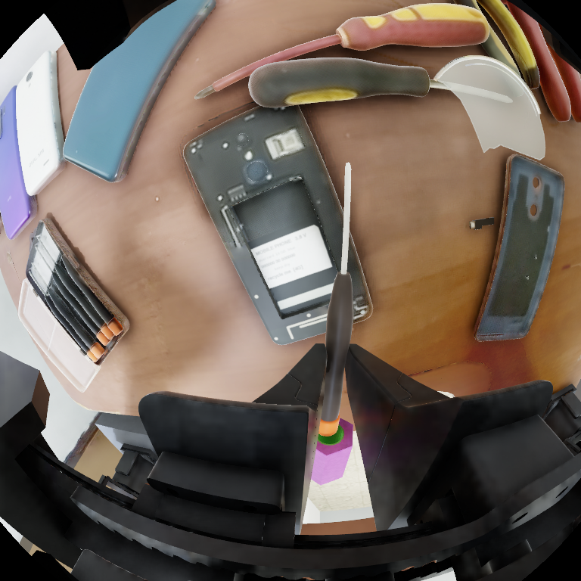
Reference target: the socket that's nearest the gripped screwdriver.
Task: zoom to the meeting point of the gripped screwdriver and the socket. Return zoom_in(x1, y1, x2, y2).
zoom_in(290, 370, 390, 470)
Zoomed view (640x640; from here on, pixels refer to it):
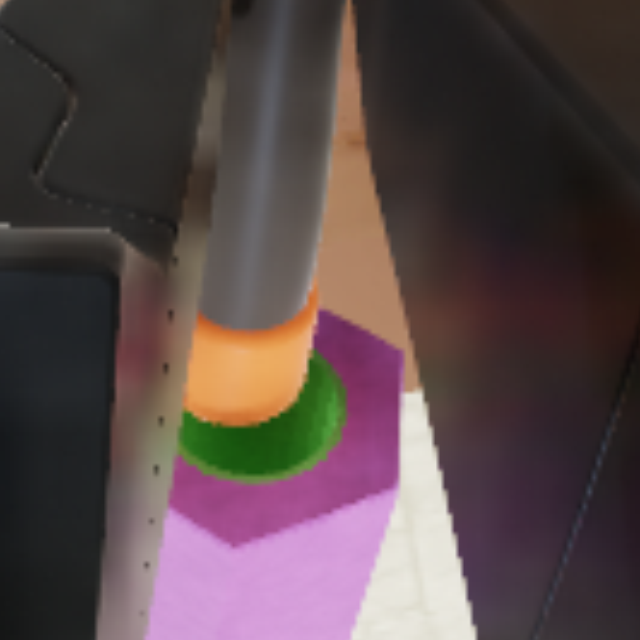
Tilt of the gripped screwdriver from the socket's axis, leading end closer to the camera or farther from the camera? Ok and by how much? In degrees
Closer, 2°
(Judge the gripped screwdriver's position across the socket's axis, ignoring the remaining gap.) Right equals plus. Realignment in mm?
1.9 mm
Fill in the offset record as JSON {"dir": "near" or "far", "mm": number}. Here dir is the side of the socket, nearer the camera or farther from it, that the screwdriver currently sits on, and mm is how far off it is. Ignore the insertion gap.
{"dir": "far", "mm": 2.2}
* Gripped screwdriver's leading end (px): (233, 378)
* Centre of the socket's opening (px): (251, 404)
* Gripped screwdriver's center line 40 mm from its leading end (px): (281, 20)
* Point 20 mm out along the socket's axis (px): (275, 253)
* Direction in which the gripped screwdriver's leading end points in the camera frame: [0.00, 0.93, 0.38]
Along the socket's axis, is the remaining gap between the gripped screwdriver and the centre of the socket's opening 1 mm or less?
Yes
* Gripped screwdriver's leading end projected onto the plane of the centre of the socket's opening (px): (232, 380)
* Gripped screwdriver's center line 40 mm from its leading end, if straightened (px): (278, 30)
